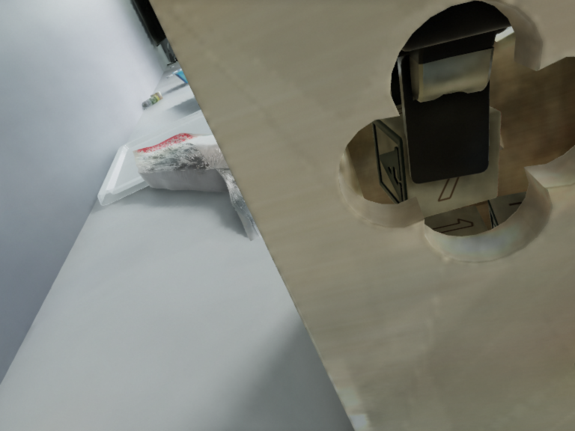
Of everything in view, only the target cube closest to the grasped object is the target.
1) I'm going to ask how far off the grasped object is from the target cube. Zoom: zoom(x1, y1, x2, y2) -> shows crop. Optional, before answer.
zoom(350, 100, 560, 310)
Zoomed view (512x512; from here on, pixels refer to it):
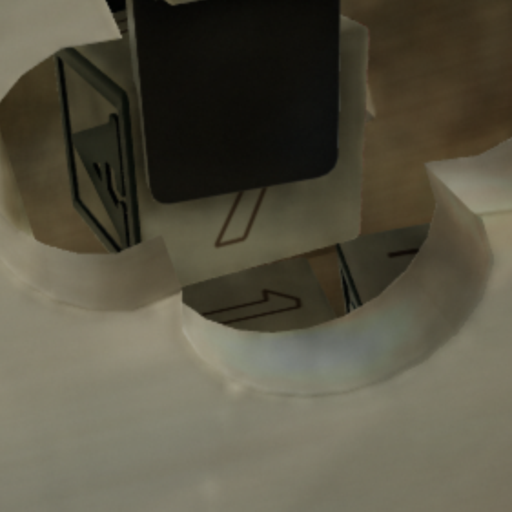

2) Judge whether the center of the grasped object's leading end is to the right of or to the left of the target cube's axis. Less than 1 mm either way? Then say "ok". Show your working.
Bottom at (204, 222), target cube at (228, 323)
Gap along the axis ≈ 18.6 mm
Pushed straight on, it lands at (226, 323)
Its miss has a component of 2.0 px to the left
Scale that way ≈ 6.81 px/mm
Offset = 2.0 / 6.81 = 0.3 mm
So: ok

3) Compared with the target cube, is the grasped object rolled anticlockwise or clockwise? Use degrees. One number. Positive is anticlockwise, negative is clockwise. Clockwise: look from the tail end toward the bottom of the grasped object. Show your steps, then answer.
Across its bottom, its midline runs from (103, 250) to (304, 194)
Matched to the target cube, that would run from (97, 236) to (316, 208)
So it's rolled about 16° anticlockwise
So: +16

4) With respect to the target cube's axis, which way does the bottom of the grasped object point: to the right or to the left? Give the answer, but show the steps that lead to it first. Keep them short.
Bottom at (204, 222)
10 mm back along its center line: (201, 162)
If it were straight, that would be at (190, 163)
The difference has a component of 10.1 px to the right
At about 7.45 px/mm, that's 10.1 / 7.45 = 1.4 mm
Its tail end leans asin(1.4 / 10) = 8° that way, so its bottom points to the left
So: Left
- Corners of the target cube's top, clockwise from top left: (122, 294), (306, 252), (363, 361), (141, 404)
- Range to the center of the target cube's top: 16.2 cm
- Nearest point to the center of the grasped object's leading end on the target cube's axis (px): (206, 222)
